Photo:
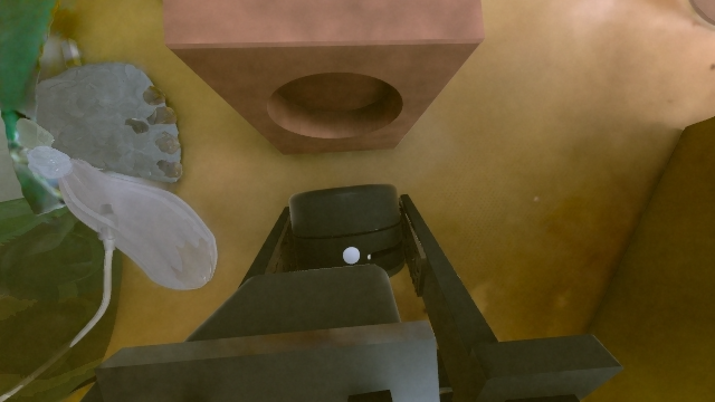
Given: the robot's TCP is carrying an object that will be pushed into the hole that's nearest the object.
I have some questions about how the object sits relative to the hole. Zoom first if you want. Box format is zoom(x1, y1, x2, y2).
zoom(170, 0, 510, 340)
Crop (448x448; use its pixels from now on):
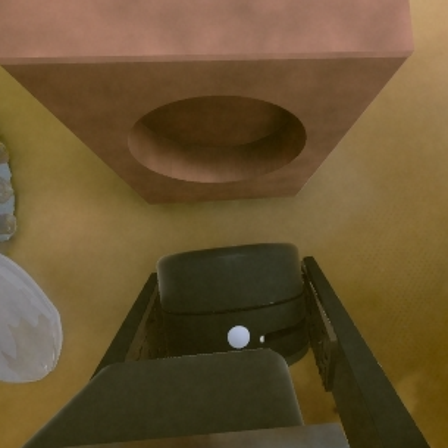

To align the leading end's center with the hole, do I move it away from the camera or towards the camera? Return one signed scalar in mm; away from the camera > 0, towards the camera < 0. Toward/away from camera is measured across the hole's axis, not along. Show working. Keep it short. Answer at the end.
Leading end at [227, 249], hole at [220, 152]
Gap along the axis ≈ 30.0 mm
Pushed straight in, it lands at [222, 175]
Its miss has a component of 22.9 px away from the camera
Scale that way ≈ 1.14 px/mm
Offset = 22.9 / 1.14 = 20.1 mm
So: -20.1

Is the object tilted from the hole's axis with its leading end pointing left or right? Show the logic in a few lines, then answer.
Leading end at [227, 249]
30 mm back along its center line: [236, 323]
If it were straight, that would be at [233, 324]
The difference has a component of 3.1 px right
At about 2.51 px/mm, that's 3.1 / 2.51 = 1.2 mm
Its tail end leans asin(1.2 / 30) = 2° that way, so its leading end points left
So: Left

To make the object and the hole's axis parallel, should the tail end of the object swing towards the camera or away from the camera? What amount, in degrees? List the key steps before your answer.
If it were straight, the object would be seen about 84° from end-on
It's seen about 88° from end-on
Its tail end leans 88 - 84 = 4° away from the camera, so its leading end points towards the camera
So: 4° towards
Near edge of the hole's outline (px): [215, 95]
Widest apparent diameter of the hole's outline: 179 px
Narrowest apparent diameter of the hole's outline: 87 px
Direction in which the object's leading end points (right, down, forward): [-0.11, -0.99, -0.03]
